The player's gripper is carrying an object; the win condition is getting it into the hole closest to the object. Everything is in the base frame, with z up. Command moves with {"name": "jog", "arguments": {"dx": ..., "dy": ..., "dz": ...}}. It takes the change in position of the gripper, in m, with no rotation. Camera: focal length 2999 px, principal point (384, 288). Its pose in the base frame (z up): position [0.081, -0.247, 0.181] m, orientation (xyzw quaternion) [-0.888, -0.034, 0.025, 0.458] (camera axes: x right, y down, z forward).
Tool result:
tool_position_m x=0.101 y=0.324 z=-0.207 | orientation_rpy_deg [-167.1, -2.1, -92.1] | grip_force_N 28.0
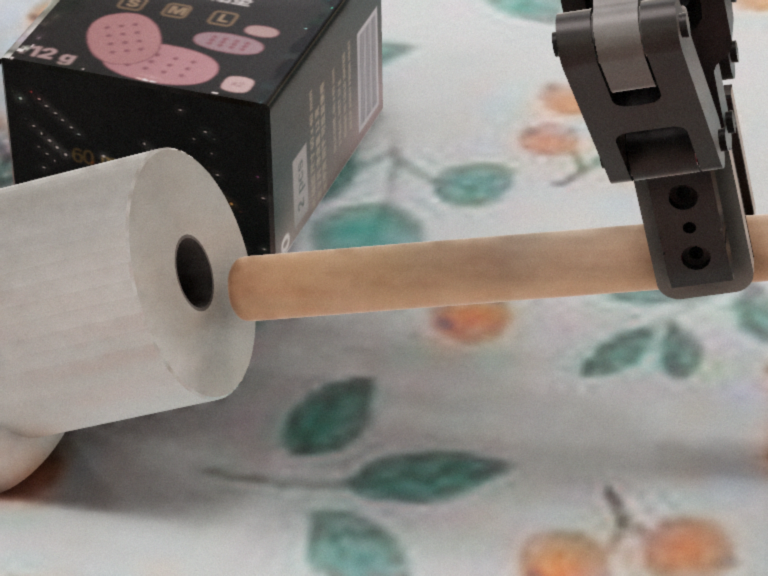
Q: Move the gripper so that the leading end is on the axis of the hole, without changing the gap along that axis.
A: {"name": "jog", "arguments": {"dx": -0.004, "dy": -0.004, "dz": 0.009}}
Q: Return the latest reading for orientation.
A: [-167.1, -2.1, -92.1]
